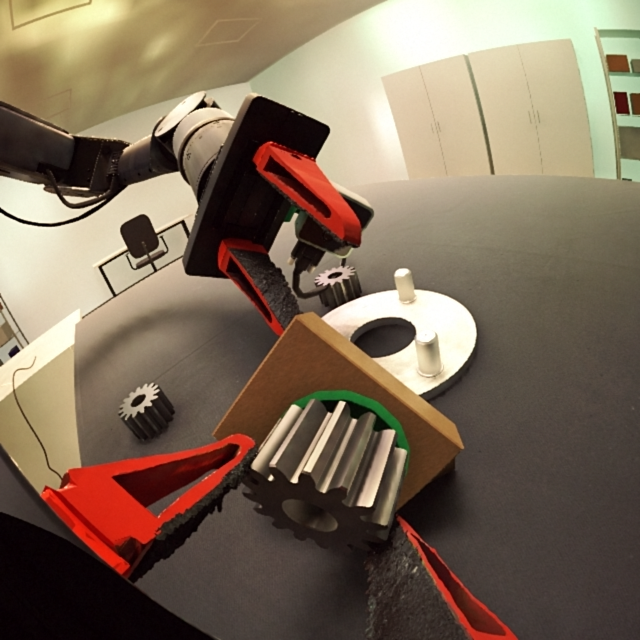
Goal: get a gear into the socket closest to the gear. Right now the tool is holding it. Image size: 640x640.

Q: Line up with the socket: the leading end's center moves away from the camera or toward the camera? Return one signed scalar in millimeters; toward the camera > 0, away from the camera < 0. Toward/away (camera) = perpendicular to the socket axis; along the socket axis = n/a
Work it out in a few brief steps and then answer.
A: Leading end at (340, 450), socket at (338, 456)
Gap along the axis ≈ 13.3 mm
Pushed straight in, it lands at (347, 433)
Its miss has a component of 25.0 px toward the camera
Scale that way ≈ 2.47 px/mm
Offset = 25.0 / 2.47 = 10.1 mm
So: -10.1
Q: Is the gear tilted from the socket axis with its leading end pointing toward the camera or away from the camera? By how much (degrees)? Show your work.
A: If it were straight, the gear would be seen about 29° from end-on
It's seen about 53° from end-on
Its rear end leans 53 - 29 = 24° away from the camera, so its leading end points toward the camera
So: Toward, 24°
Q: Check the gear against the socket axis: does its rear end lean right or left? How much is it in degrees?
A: Left, 2°
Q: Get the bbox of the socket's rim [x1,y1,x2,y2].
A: [280, 399, 399, 504]
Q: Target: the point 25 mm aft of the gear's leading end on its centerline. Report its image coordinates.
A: (309, 515)
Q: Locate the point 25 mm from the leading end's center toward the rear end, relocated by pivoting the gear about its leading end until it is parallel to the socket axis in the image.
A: (321, 494)
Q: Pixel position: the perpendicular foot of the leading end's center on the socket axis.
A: (330, 474)
